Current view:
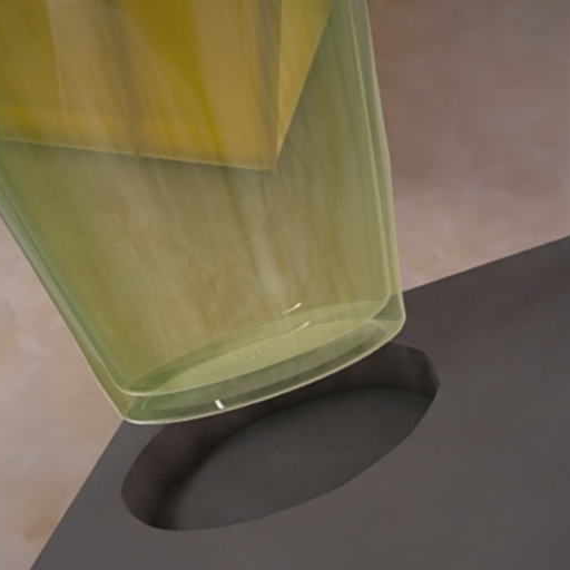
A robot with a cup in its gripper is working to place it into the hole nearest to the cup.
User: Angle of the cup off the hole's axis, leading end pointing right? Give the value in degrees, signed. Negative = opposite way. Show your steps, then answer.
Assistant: Leading end at (261, 368)
50 mm back along its center line: (179, 126)
If it were straight, that would be at (158, 132)
The difference has a component of 22.9 px right
At about 5.32 px/mm, that's 22.9 / 5.32 = 4.3 mm
Its rear end leans asin(4.3 / 50) = 5° that way, so its leading end points left
Final answer: -5
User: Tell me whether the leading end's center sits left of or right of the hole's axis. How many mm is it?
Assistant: right, 2.3 mm
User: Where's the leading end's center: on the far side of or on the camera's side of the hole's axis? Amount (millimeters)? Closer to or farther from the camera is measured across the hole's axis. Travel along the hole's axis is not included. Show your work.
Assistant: Leading end at (261, 368), hole at (274, 424)
Gap along the axis ≈ 8.1 mm
Pushed straight in, it lands at (276, 400)
Its miss has a component of 20.5 px away from the camera
Scale that way ≈ 1.89 px/mm
Offset = 20.5 / 1.89 = 10.8 mm
Final answer: far side, 10.8 mm
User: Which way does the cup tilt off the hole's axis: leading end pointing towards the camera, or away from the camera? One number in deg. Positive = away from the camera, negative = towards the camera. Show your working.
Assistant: If it were straight, the cup would be seen about 70° from end-on
It's seen about 79° from end-on
Its rear end leans 79 - 70 = 9° away from the camera, so its leading end points towards the camera
Final answer: -9
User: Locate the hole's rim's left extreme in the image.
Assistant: (121, 491)
